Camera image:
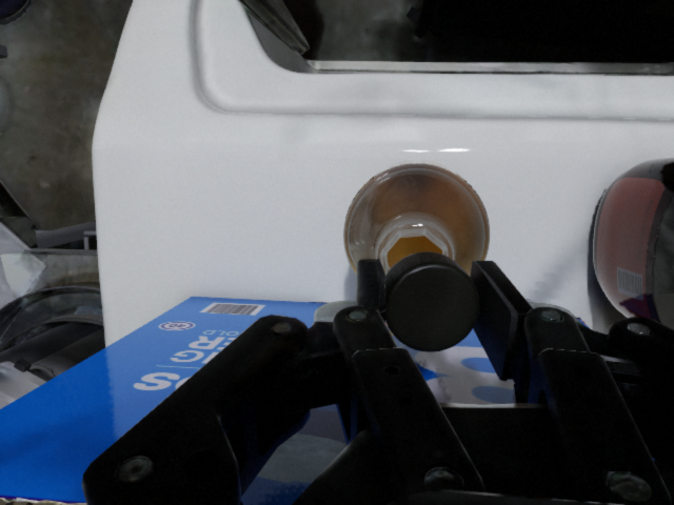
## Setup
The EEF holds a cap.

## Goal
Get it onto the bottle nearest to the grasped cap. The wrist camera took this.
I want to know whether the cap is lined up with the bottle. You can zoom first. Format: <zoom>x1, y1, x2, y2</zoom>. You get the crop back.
<zoom>320, 190, 510, 380</zoom>
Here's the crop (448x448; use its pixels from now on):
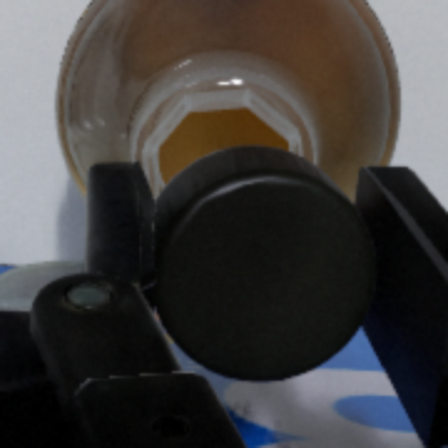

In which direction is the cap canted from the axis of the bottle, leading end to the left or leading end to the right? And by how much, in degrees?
Left, 9°

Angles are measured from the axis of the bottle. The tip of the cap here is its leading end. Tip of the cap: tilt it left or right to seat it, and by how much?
Right by 9°

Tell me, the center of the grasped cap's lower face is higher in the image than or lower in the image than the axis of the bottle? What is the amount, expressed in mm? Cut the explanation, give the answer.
Lower, 8.0 mm

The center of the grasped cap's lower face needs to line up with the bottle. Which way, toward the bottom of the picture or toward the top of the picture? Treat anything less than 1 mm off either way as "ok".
Up

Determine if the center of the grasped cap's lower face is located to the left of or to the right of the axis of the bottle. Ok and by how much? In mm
Right, 3.6 mm

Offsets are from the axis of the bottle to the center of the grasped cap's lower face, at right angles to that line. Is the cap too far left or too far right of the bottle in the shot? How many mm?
Right, 3.6 mm

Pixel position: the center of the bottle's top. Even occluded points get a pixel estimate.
[224, 178]

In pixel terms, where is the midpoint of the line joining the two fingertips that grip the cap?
[245, 223]

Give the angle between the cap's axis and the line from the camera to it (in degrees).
20°

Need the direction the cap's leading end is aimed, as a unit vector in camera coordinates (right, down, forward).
[-0.01, -0.21, 0.98]

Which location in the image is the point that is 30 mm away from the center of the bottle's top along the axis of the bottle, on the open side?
[222, 229]

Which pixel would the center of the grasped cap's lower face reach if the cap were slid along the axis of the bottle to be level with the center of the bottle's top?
[247, 233]

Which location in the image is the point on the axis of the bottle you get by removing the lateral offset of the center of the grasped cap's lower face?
[223, 192]

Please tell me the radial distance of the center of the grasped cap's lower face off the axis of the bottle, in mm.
8.8 mm
